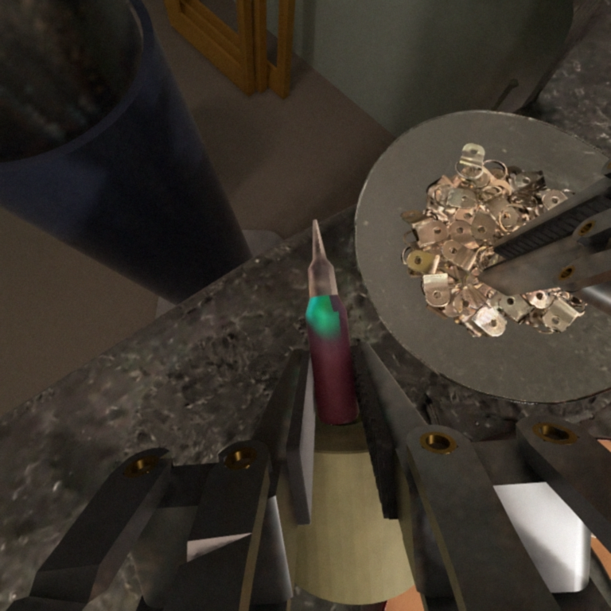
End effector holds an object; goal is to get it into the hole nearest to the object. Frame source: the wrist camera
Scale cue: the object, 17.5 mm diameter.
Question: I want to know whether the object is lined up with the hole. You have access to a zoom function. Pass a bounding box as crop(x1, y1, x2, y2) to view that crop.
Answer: crop(230, 230, 480, 480)
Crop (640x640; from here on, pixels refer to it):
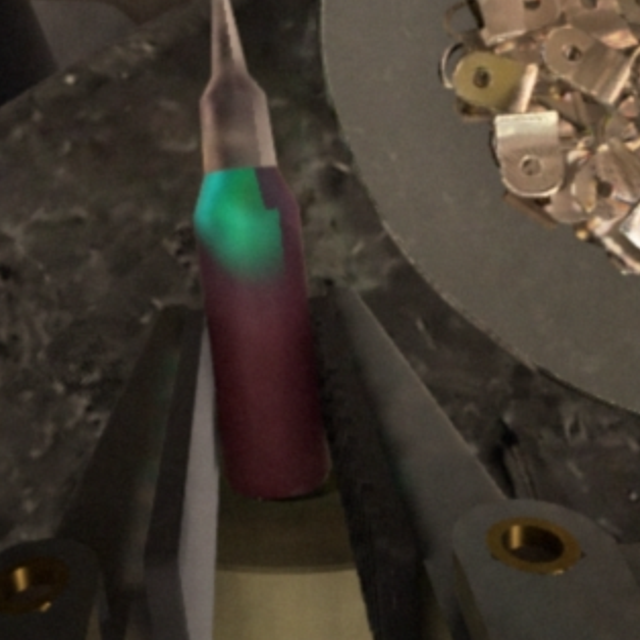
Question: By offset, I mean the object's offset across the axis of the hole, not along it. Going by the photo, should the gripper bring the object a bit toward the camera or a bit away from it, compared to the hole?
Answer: A bit away from the camera, 8.8 mm.
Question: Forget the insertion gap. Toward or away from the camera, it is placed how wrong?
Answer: Too much toward the camera
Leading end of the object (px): [277, 480]
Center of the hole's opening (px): [286, 480]
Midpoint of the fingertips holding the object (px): [263, 363]
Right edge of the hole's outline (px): [343, 478]
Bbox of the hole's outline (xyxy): [230, 461, 344, 501]
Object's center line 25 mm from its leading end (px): [259, 327]
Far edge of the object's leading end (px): [276, 463]
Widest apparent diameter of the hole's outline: 114 px
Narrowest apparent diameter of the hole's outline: 40 px
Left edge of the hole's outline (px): [230, 482]
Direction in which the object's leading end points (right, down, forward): [0.12, 0.99, -0.04]
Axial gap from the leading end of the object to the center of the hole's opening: 3.2 mm
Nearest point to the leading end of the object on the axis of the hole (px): [285, 462]
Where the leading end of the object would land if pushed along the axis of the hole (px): [278, 499]
